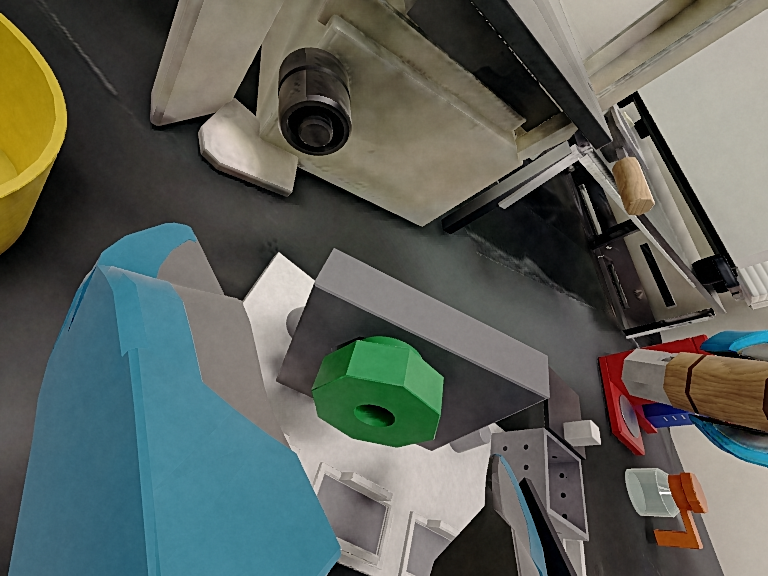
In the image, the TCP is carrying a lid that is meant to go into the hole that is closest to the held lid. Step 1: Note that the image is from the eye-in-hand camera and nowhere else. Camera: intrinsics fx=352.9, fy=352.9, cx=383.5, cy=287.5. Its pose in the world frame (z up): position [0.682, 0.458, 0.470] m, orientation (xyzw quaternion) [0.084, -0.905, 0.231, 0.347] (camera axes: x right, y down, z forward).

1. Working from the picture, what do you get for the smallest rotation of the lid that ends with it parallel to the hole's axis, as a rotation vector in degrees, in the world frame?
[-6, 2, 0]
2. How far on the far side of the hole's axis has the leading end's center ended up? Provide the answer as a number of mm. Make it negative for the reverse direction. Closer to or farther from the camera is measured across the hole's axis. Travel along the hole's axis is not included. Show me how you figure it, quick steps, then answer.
Leading end at [386, 360], hole at [383, 372]
Gap along the axis ≈ 4.4 mm
Pushed straight in, it lands at [389, 350]
Its miss has a component of 23.0 px closer to the camera
Scale that way ≈ 1.26 px/mm
Offset = 23.0 / 1.26 = 18.3 mm
Answer: -18.3
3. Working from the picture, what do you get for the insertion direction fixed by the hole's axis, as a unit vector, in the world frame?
[-0.37, -0.93, 0.00]
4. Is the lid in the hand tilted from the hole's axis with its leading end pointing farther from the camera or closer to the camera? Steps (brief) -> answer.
If it were straight, the lid would be seen about 59° from end-on
It's seen about 54° from end-on
Its tail end leans 59 - 54 = 5° closer to the camera, so its leading end points farther from the camera
Answer: Farther
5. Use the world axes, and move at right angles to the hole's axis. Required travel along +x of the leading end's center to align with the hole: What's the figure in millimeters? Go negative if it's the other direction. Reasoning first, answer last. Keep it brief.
Move right ≈ 0.2 mm, along [-0.76, 0.30, 0.57]
Move farther from the camera ≈ 18.3 mm, along [-0.53, 0.21, -0.82]
x: 0.2 × -0.76 + 18.3 × -0.53 = -9.9 mm
Answer: -9.9
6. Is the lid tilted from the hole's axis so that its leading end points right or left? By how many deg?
4° left
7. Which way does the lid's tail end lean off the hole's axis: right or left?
Right
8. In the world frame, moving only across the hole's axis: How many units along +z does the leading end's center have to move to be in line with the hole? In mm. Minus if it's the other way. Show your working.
Move right ≈ 0.2 mm, along [-0.76, 0.30, 0.57]
Move farther from the camera ≈ 18.3 mm, along [-0.53, 0.21, -0.82]
z: 0.2 × 0.57 + 18.3 × -0.82 = -14.9 mm
Answer: -14.9
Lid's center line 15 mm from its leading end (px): [379, 394]
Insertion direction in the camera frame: [0.27, -0.70, 0.66]
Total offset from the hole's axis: 18.3 mm
